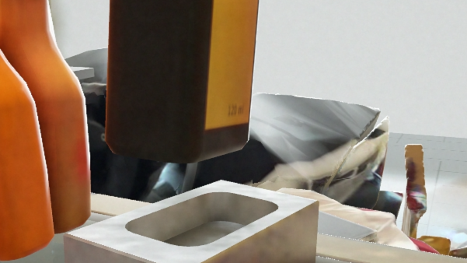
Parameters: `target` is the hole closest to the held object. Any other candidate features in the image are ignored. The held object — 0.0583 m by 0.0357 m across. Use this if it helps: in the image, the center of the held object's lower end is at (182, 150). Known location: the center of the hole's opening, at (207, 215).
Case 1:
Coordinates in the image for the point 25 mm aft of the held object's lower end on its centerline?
(186, 82)
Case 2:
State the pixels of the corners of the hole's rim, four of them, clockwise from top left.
(112, 227), (216, 189), (287, 205), (194, 251)
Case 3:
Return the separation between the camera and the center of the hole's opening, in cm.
20.5 cm
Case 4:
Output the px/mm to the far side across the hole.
0.9
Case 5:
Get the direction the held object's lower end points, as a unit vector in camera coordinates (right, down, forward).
[-0.09, 0.98, 0.17]
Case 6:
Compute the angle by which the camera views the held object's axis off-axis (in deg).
81.0
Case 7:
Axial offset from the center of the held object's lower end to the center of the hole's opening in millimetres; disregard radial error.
24.1 mm
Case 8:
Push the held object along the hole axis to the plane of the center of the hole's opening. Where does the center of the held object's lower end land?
(183, 210)
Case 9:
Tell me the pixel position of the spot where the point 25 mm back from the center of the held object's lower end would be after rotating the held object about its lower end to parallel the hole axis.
(182, 82)
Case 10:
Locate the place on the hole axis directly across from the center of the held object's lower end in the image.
(207, 153)
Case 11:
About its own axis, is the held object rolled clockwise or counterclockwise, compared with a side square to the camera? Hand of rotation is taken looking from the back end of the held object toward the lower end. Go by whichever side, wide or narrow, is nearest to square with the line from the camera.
Clockwise
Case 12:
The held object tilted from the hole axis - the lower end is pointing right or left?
Left
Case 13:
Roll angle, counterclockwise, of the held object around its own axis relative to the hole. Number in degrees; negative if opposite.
+12.6
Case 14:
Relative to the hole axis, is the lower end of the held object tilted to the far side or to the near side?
Near side
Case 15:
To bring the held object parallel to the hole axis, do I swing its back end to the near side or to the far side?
Near side
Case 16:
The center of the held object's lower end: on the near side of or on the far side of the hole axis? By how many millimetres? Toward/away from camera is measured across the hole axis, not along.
5.2 mm to the far side
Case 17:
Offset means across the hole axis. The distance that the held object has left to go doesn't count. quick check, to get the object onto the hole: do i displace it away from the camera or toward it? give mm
toward the camera, 5.2 mm
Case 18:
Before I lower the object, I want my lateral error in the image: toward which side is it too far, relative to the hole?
The left.
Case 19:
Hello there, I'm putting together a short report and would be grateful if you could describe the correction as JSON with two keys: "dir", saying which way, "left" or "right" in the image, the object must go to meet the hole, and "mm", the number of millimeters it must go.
{"dir": "right", "mm": 9.1}
